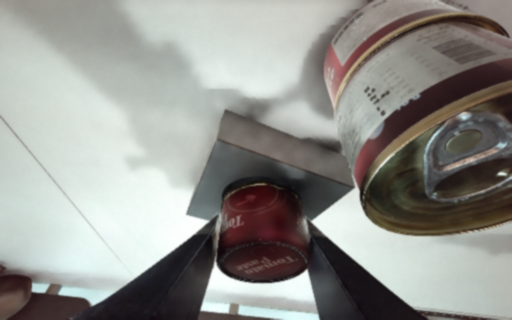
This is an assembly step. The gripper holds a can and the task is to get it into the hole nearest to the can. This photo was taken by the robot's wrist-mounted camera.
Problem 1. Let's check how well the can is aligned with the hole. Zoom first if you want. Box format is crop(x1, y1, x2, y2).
crop(210, 160, 350, 300)
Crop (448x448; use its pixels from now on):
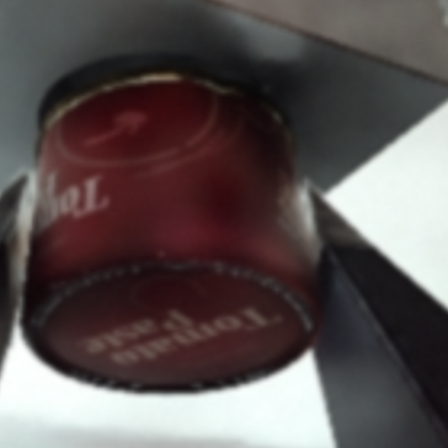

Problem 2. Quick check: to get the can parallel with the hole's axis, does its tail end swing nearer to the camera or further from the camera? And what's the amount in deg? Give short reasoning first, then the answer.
Leading end at (165, 152)
30 mm back along its center line: (170, 287)
If it were straight, that would be at (157, 294)
The difference has a component of 6.5 px nearer to the camera
At about 2.18 px/mm, that's 6.5 / 2.18 = 3.0 mm
Its tail end leans asin(3.0 / 30) = 6° that way, so its leading end points further from the camera
=> 6° further

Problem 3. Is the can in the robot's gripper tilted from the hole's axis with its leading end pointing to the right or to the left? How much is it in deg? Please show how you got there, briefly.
Leading end at (165, 152)
30 mm back along its center line: (170, 287)
If it were straight, that would be at (157, 294)
The difference has a component of 12.0 px to the right
At about 5.51 px/mm, that's 12.0 / 5.51 = 2.2 mm
Its tail end leans asin(2.2 / 30) = 4° that way, so its leading end points to the left
=> 4° left
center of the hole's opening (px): (164, 133)
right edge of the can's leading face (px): (292, 153)
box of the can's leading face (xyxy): [37, 62, 292, 223]
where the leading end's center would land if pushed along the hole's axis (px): (166, 134)
